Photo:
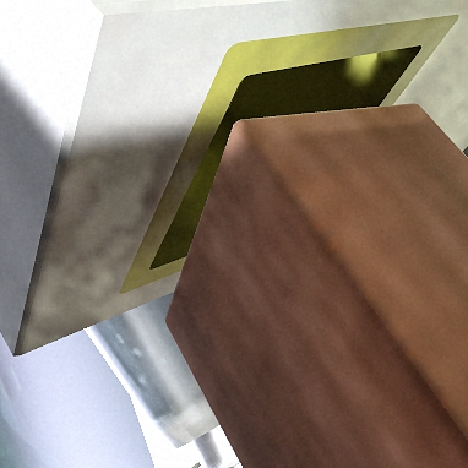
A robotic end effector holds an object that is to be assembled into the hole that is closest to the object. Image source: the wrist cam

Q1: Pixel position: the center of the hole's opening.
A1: (279, 163)
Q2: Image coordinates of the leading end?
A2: (283, 214)
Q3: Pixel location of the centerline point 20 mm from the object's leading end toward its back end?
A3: (359, 323)
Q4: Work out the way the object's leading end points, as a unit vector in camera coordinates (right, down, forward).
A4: [-0.53, -0.73, 0.43]
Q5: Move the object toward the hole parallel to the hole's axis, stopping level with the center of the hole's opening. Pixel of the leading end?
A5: (251, 168)
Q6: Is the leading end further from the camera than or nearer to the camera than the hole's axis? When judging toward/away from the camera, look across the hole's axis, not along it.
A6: nearer
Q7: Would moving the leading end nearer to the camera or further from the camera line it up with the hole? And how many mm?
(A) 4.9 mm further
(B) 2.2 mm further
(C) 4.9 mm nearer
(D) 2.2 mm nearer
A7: A
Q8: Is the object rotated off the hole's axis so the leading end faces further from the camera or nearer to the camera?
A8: further
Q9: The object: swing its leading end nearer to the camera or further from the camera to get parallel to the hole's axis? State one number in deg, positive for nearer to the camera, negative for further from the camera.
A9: 11
